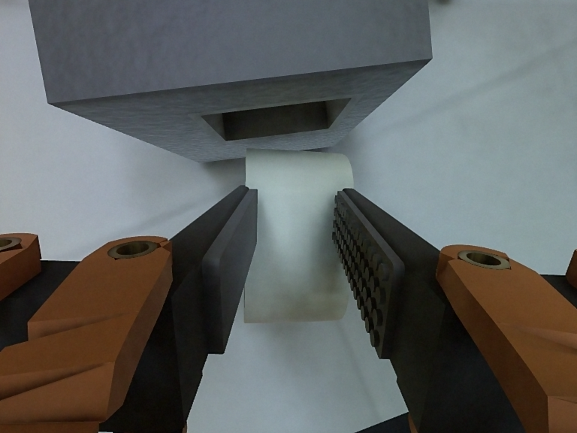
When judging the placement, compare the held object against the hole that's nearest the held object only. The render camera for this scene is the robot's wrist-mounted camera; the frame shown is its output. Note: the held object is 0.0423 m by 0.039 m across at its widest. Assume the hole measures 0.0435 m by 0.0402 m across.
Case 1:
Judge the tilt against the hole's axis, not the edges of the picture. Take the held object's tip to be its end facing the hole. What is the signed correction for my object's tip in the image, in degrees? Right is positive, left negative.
-9°

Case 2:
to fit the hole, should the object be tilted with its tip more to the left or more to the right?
left

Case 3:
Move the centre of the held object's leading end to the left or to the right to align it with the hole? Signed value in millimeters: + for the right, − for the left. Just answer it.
-5.3

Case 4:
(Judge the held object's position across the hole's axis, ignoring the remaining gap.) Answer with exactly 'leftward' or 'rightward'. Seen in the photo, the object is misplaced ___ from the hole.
rightward

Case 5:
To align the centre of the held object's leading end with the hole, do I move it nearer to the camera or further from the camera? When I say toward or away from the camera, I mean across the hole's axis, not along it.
Nearer

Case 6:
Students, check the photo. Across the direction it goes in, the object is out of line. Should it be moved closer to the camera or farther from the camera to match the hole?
Closer

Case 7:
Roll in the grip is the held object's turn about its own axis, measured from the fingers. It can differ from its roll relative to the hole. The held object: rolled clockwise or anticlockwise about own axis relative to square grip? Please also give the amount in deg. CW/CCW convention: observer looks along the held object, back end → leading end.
Clockwise, 9 degrees

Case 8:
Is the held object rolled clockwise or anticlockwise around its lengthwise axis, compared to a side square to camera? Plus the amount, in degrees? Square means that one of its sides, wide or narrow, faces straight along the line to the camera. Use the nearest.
Clockwise, 10 degrees

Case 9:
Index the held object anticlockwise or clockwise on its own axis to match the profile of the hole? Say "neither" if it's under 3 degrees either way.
Anticlockwise

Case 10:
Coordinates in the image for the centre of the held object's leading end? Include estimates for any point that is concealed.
(294, 151)

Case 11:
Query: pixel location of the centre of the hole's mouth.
(277, 123)

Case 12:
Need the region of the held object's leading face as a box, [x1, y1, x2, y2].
[245, 146, 344, 155]

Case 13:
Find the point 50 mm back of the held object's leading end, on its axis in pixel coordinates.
(291, 263)

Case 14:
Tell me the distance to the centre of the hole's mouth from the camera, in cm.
10.7 cm

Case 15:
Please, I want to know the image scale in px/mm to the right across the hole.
2.8

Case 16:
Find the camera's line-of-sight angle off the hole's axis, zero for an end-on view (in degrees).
77 degrees

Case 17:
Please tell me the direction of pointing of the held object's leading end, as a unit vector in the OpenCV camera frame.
[0.03, -1.00, -0.09]

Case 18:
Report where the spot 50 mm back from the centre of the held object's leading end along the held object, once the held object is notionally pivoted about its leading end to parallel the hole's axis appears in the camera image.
(307, 262)

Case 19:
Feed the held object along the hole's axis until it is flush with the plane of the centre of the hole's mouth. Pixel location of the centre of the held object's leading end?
(292, 135)
